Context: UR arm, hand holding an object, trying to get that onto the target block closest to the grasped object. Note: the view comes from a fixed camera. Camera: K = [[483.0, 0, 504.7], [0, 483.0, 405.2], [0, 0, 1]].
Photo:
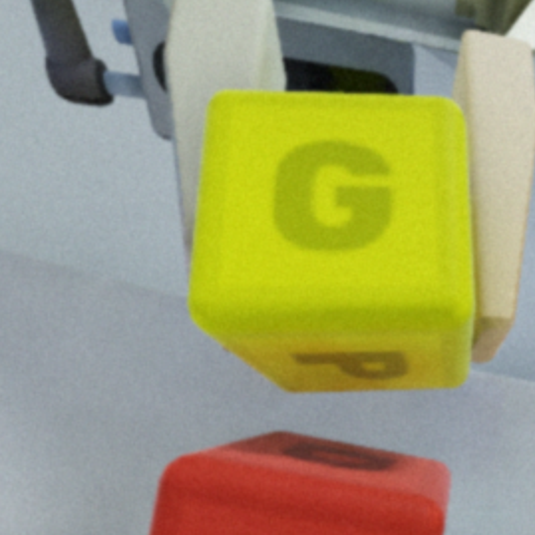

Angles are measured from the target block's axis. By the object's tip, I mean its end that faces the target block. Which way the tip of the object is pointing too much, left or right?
It points too much to the right.
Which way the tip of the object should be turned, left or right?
It should be turned to the left.
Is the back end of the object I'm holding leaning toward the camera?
No.
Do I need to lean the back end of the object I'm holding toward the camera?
Yes.
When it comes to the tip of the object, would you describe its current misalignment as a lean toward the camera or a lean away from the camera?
Toward
